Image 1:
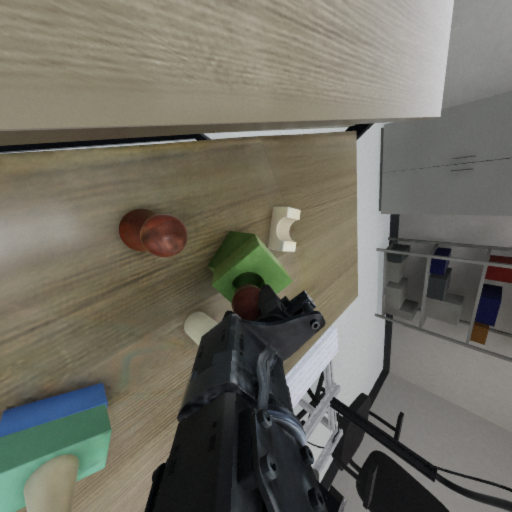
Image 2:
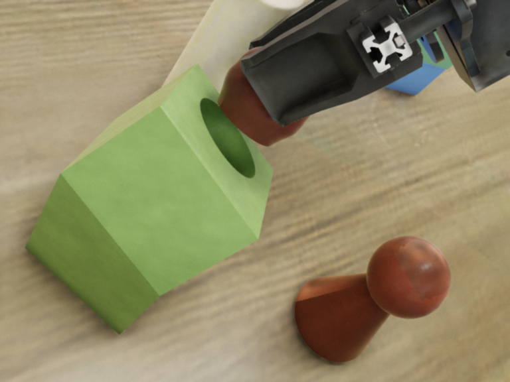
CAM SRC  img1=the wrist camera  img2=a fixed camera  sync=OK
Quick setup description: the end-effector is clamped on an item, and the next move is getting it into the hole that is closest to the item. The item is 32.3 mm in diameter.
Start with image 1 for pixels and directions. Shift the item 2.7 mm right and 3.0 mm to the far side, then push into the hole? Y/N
No. That move goes the wrong way. Swing the item's tail end 6.8° left and 13.6° to the near side, pivoting on its leading end. Shift the item 2.7 mm right and 3.0 mm to the near side. Then slide it straight in.
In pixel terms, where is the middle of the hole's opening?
[248, 287]
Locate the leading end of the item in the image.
[246, 294]
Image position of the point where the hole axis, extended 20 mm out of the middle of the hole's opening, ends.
[250, 298]
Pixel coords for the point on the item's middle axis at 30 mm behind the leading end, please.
[254, 318]
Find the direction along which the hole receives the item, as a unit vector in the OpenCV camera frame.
[-0.11, -0.34, 0.93]
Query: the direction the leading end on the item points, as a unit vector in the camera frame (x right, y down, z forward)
[-0.25, -0.53, 0.81]
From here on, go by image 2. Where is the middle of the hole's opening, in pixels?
[228, 137]
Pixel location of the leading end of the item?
[245, 121]
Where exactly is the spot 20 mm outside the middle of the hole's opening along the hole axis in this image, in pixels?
[275, 108]
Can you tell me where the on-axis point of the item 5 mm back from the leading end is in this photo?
[254, 111]
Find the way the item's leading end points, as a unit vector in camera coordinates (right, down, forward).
[-0.65, 0.69, 0.33]
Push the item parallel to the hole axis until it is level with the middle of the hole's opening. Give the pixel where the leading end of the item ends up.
[228, 132]
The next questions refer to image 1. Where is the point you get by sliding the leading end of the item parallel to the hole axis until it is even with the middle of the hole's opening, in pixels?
[246, 290]
